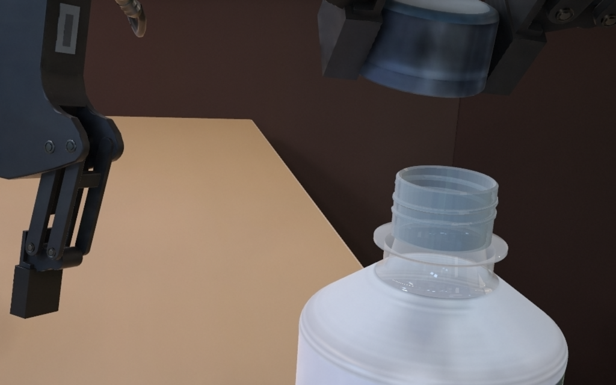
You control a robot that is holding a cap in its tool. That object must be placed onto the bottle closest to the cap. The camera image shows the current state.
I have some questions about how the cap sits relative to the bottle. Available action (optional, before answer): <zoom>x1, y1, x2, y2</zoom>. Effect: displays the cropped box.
<zoom>170, 0, 510, 340</zoom>
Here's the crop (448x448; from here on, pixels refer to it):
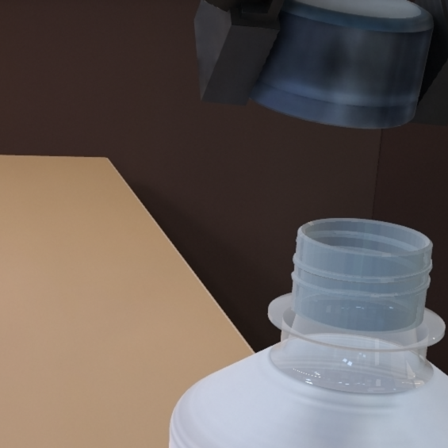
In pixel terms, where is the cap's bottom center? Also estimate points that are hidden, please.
(325, 99)
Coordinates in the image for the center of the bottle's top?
(365, 234)
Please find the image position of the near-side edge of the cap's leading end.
(319, 124)
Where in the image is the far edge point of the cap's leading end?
(330, 79)
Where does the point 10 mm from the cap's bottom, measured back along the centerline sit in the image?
(336, 43)
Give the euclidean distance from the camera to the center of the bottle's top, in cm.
21.4 cm
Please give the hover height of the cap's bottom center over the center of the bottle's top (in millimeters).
25
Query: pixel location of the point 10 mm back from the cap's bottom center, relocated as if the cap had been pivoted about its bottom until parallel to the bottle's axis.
(331, 41)
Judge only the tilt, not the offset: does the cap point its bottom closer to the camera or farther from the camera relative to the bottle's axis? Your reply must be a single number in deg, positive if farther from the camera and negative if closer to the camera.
6.5
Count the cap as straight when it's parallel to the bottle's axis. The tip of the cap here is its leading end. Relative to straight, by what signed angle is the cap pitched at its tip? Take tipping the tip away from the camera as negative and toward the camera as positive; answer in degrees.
-6.5°
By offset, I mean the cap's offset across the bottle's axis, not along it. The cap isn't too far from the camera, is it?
No, it isn't.
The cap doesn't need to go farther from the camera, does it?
Yes, it does.
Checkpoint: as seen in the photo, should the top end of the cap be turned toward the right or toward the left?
left
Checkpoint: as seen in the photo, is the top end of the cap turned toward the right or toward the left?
right
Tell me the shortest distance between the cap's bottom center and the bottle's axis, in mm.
12
